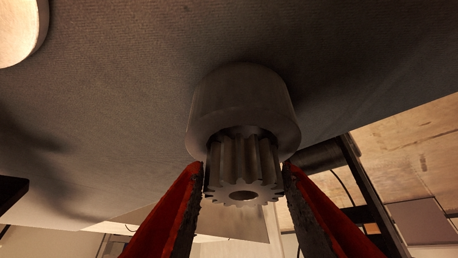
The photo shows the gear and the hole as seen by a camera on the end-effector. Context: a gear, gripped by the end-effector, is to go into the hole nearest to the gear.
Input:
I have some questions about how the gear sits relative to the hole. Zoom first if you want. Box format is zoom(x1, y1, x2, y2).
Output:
zoom(190, 90, 320, 220)
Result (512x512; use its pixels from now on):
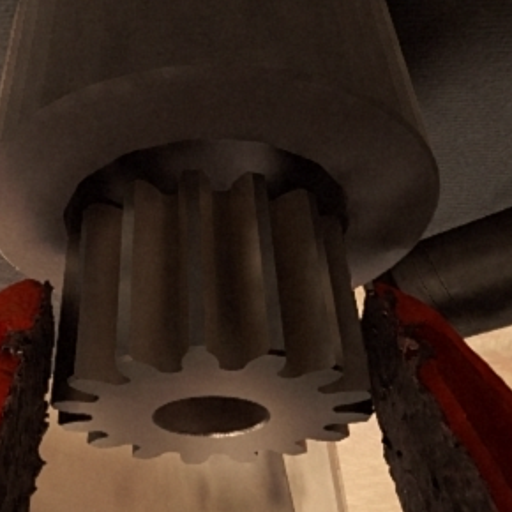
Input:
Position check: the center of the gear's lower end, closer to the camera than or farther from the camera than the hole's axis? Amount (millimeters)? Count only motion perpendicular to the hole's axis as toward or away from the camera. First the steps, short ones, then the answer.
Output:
Leading end at (204, 251), hole at (205, 228)
Gap along the axis ≈ 2.0 mm
Pushed straight in, it lands at (203, 240)
Its miss has a component of 11.5 px farther from the camera
Scale that way ≈ 3.38 px/mm
Offset = 11.5 / 3.38 = 3.4 mm
So: Farther, 3.4 mm
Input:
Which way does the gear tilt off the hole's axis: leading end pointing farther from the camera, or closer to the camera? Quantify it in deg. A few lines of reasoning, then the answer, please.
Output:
If it were straight, the gear would be seen about 60° from end-on
It's seen about 58° from end-on
Its rear end leans 60 - 58 = 2° closer to the camera, so its leading end points farther from the camera
So: Farther, 2°
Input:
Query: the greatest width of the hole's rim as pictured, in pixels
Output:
285 px
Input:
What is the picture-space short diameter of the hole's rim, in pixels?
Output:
154 px
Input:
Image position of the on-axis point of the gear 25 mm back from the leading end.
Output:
(210, 413)
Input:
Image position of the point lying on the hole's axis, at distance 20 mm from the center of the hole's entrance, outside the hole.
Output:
(211, 354)
